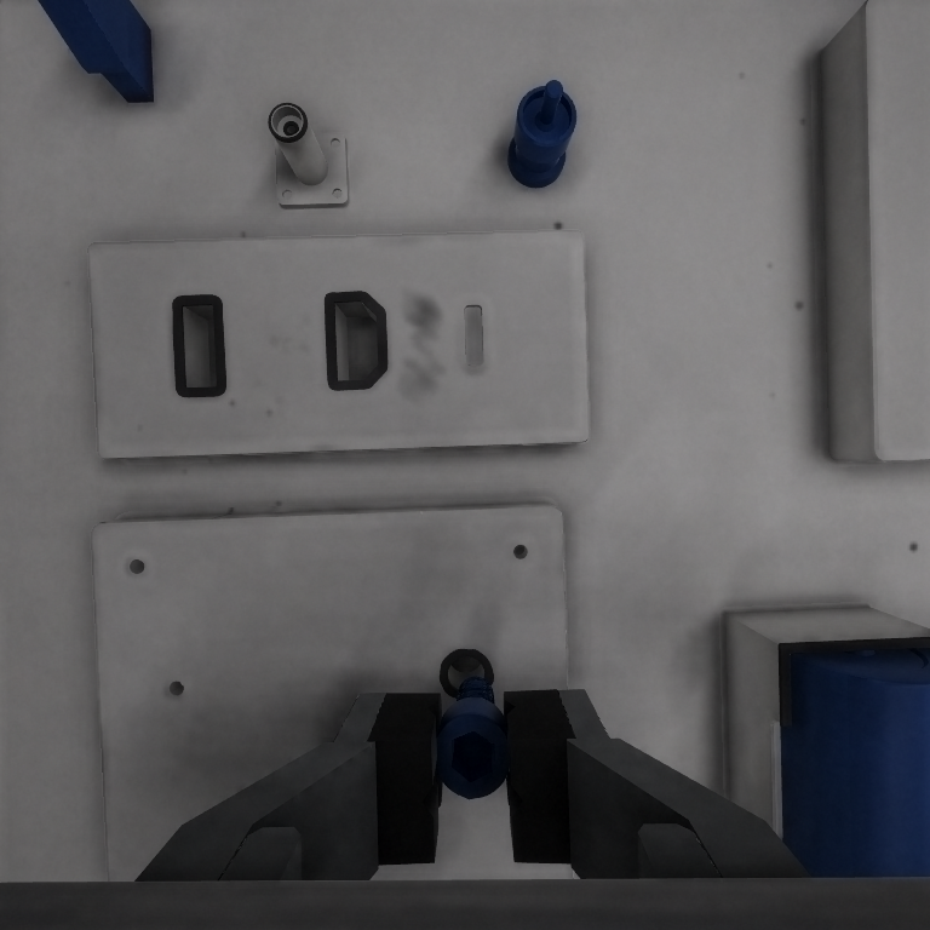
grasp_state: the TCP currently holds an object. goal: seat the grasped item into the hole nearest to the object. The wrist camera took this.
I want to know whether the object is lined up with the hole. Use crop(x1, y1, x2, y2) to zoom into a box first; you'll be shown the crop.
crop(380, 600, 610, 830)
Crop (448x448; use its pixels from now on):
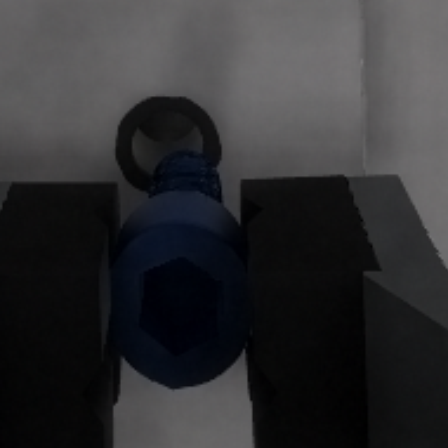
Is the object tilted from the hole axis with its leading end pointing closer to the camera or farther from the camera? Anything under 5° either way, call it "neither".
Farther
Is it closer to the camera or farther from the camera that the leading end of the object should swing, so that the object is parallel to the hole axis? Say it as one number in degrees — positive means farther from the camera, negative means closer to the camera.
-11.1
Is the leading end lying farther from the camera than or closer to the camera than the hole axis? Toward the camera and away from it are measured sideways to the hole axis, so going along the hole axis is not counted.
Farther
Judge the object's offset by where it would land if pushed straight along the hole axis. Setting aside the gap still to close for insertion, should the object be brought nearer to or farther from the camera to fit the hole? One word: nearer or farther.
nearer
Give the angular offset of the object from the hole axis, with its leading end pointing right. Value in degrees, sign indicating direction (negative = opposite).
2.8
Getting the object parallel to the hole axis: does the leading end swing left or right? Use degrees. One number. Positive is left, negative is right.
2.8
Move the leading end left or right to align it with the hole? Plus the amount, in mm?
Left, 1.9 mm
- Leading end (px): (185, 185)
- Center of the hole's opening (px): (167, 147)
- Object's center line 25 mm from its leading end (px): (180, 283)
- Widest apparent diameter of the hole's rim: 72 px
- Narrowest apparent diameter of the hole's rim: 70 px
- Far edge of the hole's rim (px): (169, 182)
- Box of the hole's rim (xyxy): [131, 111, 203, 182]
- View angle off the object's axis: 17.6°
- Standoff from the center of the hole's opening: 5.4 mm
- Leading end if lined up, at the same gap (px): (168, 169)
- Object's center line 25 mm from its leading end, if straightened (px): (197, 340)
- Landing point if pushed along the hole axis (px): (183, 162)
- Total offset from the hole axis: 2.7 mm
